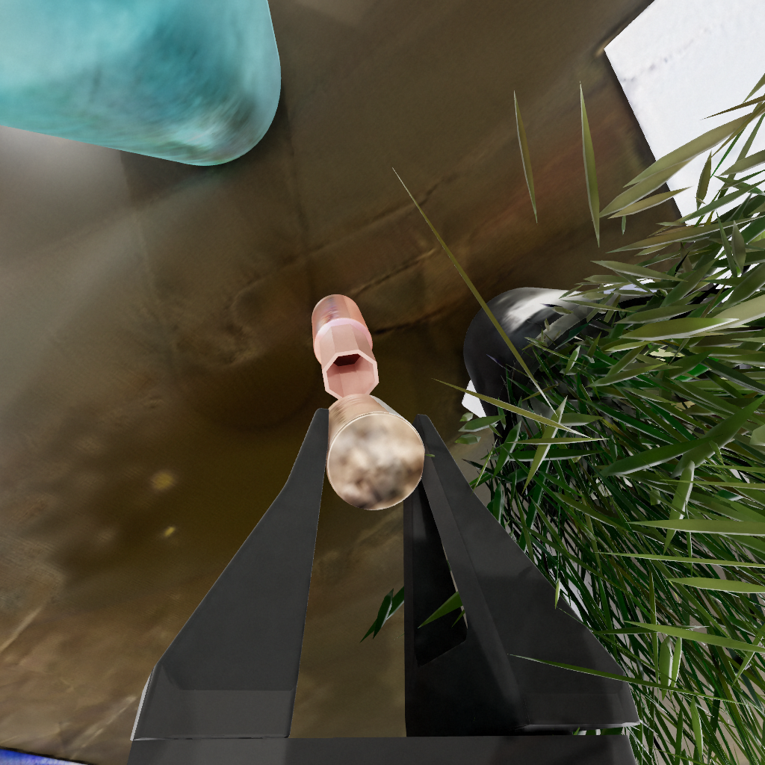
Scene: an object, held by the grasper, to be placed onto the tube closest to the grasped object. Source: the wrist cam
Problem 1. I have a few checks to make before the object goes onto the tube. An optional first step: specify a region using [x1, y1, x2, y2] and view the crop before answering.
[220, 290, 510, 580]
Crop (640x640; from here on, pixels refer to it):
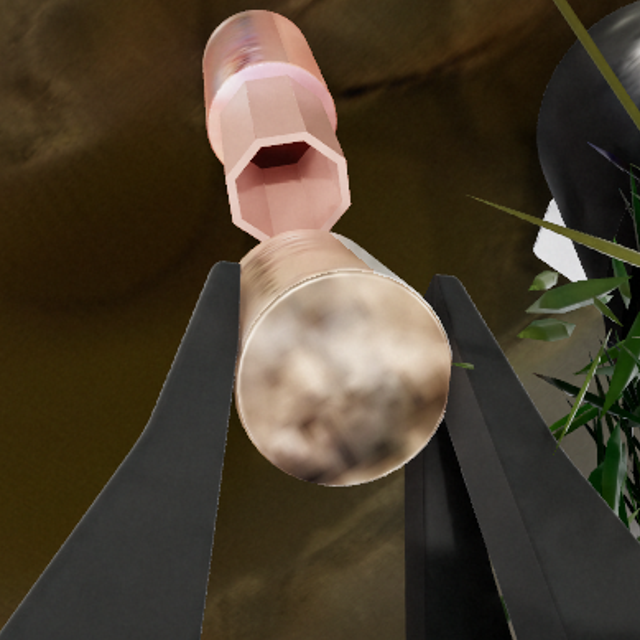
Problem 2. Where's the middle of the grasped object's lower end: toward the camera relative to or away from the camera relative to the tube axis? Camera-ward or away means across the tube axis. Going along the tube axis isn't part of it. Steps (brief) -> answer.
Leading end at (306, 313), tube at (289, 191)
Gap along the axis ≈ 16.3 mm
Pushed straight on, it lands at (295, 263)
Its miss has a component of 72.2 px away from the camera
Scale that way ≈ 5.49 px/mm
Offset = 72.2 / 5.49 = 13.2 mm
Answer: Away
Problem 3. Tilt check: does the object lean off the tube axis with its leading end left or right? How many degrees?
5° left
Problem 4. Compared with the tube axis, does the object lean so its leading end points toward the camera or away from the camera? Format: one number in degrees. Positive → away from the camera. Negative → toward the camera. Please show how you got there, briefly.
If it were straight, the object would be seen about 31° from end-on
It's seen about 15° from end-on
Its tail end leans 31 - 15 = 16° toward the camera, so its leading end points away from the camera
Answer: +16
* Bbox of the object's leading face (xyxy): [219, 228, 389, 396]
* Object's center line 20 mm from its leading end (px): (326, 346)
